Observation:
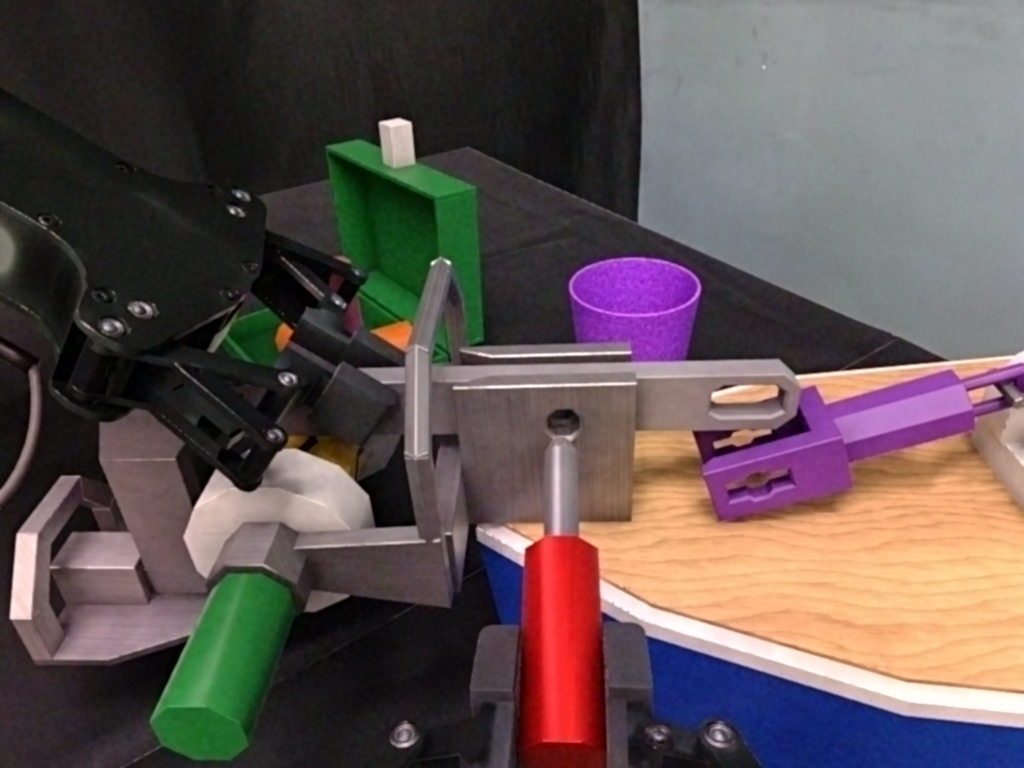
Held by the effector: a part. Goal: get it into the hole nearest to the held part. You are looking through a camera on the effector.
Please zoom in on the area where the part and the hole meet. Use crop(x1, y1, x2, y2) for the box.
crop(410, 260, 690, 540)
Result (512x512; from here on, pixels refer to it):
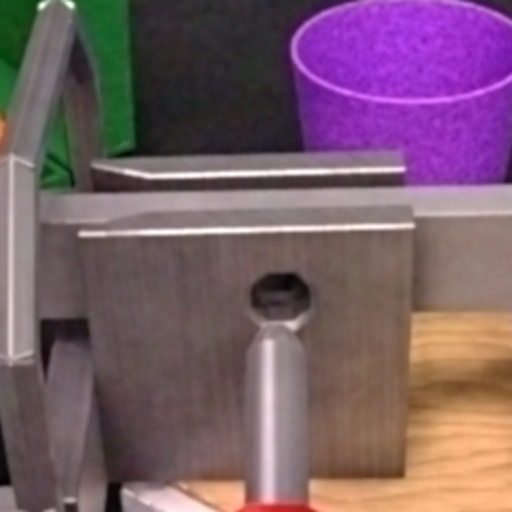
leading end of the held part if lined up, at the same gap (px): [282, 383]
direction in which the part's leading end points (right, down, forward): [0.04, -0.70, 0.71]
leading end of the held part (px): [276, 332]

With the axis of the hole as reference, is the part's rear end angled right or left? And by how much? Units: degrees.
0°

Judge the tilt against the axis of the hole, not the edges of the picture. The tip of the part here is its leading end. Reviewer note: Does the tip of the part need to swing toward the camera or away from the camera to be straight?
The tip needs to swing 10° away from the camera.

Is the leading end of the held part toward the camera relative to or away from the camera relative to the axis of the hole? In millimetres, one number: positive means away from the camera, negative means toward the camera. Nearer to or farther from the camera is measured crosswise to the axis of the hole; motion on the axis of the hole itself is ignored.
-9
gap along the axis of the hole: 19 mm
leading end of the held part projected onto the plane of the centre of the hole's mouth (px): [274, 251]

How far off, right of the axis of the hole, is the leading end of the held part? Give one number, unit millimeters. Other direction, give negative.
-1

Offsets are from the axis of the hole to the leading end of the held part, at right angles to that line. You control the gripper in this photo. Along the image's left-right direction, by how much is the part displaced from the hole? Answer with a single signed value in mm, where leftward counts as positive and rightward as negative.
+1 mm
